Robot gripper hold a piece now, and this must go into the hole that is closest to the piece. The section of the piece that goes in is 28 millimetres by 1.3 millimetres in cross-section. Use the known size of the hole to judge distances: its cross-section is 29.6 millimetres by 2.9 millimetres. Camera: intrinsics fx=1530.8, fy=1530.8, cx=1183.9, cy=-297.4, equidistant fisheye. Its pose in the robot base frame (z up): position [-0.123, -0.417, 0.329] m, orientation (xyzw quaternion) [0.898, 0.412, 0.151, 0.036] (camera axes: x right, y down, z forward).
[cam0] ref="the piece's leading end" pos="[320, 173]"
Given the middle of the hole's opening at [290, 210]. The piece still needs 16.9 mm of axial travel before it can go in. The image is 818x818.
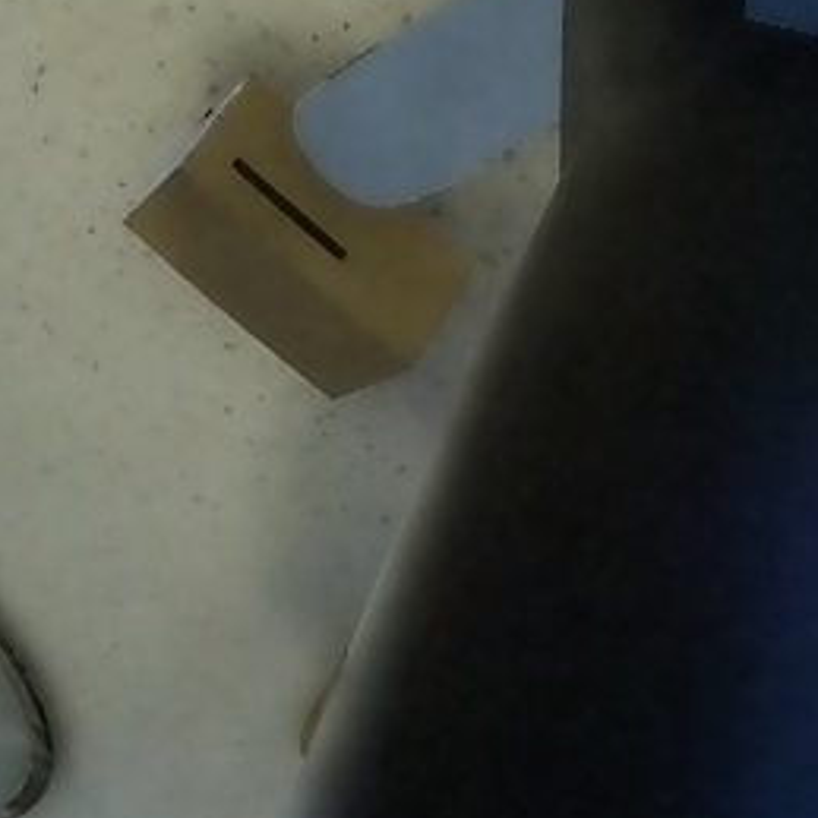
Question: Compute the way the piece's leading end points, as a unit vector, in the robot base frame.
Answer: [-0.04, -0.90, -0.42]

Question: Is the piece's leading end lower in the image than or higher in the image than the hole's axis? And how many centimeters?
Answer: 0.3 cm higher

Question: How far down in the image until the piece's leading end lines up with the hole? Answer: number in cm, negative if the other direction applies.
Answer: +0.3

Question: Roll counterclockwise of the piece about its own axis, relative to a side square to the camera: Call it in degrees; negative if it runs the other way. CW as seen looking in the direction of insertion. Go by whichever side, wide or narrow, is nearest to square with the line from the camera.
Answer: +14

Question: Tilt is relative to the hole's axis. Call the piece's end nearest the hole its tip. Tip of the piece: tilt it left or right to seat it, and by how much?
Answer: Right by 6°

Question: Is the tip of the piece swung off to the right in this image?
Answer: No.

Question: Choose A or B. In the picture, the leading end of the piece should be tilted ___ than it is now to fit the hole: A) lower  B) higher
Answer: B

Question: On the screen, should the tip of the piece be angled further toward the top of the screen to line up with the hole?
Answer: Yes

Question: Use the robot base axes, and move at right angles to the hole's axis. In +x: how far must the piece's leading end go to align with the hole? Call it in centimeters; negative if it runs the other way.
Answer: +0.1

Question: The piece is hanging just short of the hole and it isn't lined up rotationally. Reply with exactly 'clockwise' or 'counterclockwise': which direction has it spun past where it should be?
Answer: clockwise

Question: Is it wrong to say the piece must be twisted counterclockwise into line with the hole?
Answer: No

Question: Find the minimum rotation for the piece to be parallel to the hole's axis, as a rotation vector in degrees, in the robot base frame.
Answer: [6, -2, 3]

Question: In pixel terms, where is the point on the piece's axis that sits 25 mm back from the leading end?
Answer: [383, 133]

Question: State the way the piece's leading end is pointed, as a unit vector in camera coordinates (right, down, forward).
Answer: [-0.81, 0.48, 0.34]

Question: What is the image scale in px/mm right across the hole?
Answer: 4.9

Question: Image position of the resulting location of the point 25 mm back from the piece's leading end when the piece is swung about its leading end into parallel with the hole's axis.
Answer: [368, 137]

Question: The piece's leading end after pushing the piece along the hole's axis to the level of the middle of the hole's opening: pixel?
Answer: [292, 195]
